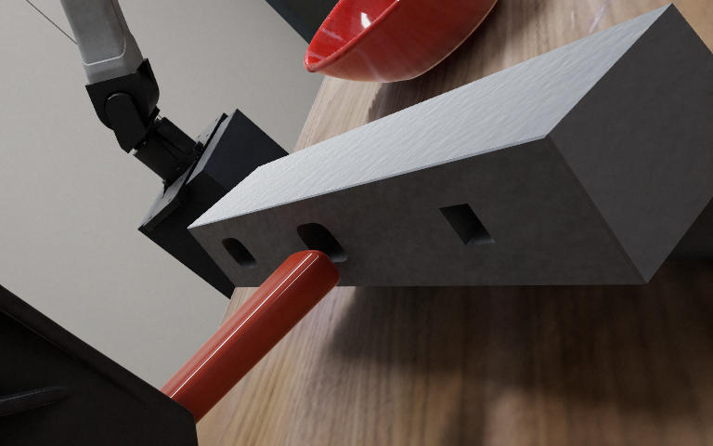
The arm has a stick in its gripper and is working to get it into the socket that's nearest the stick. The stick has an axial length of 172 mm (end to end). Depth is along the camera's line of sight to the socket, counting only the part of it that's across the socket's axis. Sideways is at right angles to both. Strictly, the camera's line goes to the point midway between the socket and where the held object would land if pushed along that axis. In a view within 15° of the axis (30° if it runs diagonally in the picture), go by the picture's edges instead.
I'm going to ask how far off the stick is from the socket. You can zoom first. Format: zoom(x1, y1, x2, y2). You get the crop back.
zoom(140, 140, 390, 390)
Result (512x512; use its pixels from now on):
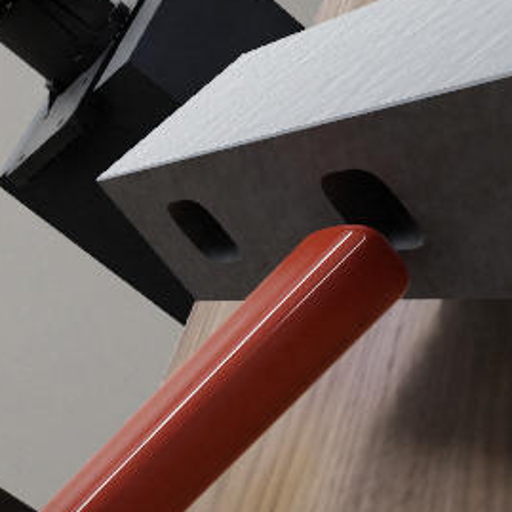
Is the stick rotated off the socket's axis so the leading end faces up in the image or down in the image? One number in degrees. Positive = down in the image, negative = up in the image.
-2
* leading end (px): x=370, y=249
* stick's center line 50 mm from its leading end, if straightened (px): x=111, y=499
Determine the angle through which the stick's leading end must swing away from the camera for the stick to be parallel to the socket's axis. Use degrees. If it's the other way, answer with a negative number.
-4
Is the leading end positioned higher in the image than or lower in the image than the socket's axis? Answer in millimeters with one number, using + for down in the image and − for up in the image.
4.0
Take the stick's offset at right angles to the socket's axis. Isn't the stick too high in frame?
No
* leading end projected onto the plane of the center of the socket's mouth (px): x=388, y=232
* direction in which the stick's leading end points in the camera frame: [0.61, -0.63, 0.47]
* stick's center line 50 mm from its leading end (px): x=123, y=504
